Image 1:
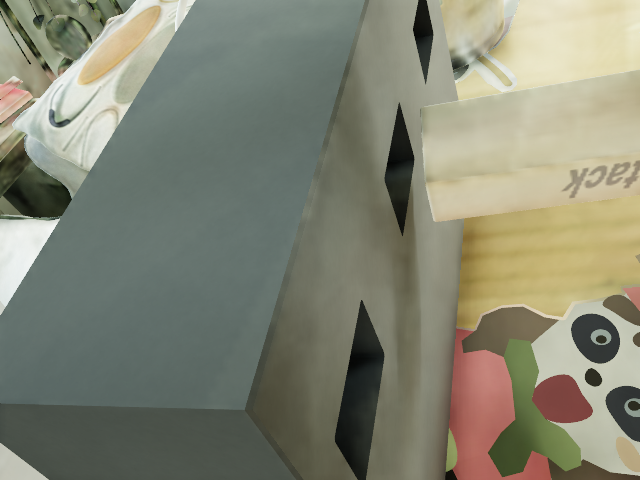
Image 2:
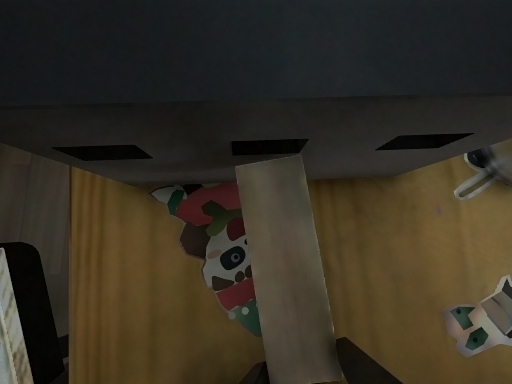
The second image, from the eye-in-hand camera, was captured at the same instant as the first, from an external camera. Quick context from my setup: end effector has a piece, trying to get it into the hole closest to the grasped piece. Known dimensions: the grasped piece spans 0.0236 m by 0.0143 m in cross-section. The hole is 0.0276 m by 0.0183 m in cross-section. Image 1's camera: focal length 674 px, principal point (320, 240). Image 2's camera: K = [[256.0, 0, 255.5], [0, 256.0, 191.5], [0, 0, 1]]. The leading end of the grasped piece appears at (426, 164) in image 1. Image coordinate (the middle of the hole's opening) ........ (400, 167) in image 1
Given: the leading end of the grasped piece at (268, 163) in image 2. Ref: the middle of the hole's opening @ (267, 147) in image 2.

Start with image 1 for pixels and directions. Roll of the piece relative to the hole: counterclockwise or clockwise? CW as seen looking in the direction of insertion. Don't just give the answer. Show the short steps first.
Across its leading end, its midline runs from (424, 127) to (429, 203)
Matched to the hole, that would run from (424, 132) to (428, 199)
So it's rolled about 7° counterclockwise
Final answer: counterclockwise

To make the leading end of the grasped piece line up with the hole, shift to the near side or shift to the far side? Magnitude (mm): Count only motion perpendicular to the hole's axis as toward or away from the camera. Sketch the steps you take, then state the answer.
Image 1: leading end at (426, 164), hole at (400, 167)
Image 2: leading end at (268, 163), hole at (267, 147)
Let g be the gap along the axis, d the offset away from image 1's camera, and s the offset downward in image 1
s ≈ -0.2 mm
In image 1 it looks 5.9 mm out along the axis: 0.97 g + 0.23 d = 5.9
In image 2 it looks 0.1 mm across the axis (right is positive): 0.7 d - 0.72 s = 0.1
Solving: g = 6.1 mm, d = -0.1 mm
Final answer: 0.1 mm to the far side

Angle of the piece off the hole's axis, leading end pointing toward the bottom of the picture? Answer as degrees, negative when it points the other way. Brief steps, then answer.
Leading end at (426, 164)
30 mm back along its center line: (563, 143)
If it were straight, that would be at (565, 149)
The difference has a component of 6.6 px toward the top of the picture
At about 4.64 px/mm, that's 6.6 / 4.64 = 1.4 mm
Its tail end leans asin(1.4 / 30) = 3° that way, so its leading end points toward the bottom of the picture
Final answer: 3

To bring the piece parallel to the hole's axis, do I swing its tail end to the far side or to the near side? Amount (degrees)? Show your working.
If it were straight, the piece would be seen about 79° from end-on
It's seen about 86° from end-on
Its tail end leans 86 - 79 = 7° to the far side, so its leading end points to the near side
Final answer: 7° to the near side
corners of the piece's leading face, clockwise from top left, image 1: (419, 106), (428, 148), (433, 223), (424, 182)
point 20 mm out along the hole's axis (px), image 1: (488, 158)
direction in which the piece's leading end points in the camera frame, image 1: [-0.96, 0.13, 0.24]
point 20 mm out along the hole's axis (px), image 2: (270, 200)
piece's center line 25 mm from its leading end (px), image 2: (280, 230)
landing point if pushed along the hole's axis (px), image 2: (267, 147)
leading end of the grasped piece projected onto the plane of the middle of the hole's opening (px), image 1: (400, 166)

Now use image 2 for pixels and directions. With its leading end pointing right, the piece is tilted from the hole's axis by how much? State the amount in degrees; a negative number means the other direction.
-7

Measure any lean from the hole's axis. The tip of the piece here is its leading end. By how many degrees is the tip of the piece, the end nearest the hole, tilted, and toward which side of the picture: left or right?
7° to the left
